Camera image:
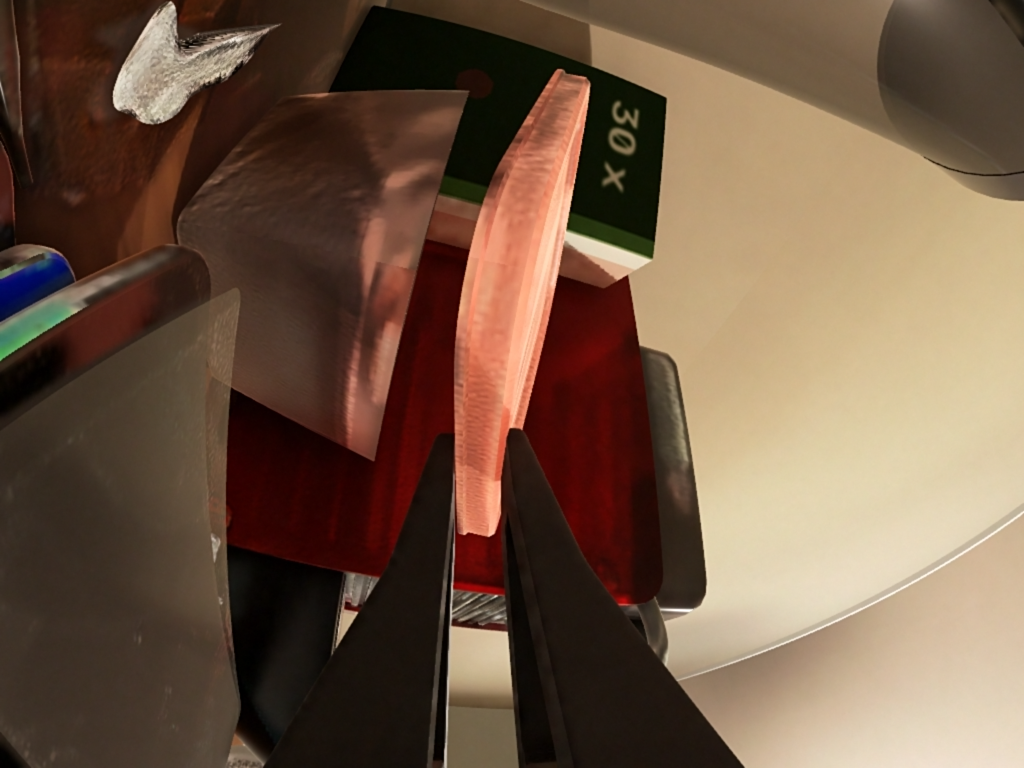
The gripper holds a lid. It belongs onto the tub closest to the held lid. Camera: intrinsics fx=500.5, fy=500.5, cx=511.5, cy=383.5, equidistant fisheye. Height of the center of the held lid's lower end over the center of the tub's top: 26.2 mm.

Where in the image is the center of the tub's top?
(416, 272)
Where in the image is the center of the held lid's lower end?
(512, 294)
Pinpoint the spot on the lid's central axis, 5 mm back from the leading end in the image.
(531, 298)
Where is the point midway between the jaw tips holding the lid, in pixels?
(478, 448)
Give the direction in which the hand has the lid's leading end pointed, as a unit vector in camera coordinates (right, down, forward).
[-0.97, -0.21, 0.07]
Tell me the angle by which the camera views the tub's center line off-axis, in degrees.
90
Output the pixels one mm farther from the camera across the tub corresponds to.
0.0
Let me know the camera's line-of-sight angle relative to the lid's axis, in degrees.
84
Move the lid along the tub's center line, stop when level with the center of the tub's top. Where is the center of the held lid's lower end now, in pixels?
(417, 270)
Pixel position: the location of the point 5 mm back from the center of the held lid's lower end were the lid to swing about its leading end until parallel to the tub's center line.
(530, 299)
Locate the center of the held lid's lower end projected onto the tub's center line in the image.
(496, 292)
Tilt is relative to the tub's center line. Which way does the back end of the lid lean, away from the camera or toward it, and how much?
Toward the camera, 17 degrees.
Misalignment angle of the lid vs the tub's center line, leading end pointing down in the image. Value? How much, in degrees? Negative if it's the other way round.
3
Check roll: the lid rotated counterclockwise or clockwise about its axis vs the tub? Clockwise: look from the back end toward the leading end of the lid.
clockwise
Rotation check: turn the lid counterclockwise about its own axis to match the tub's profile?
yes
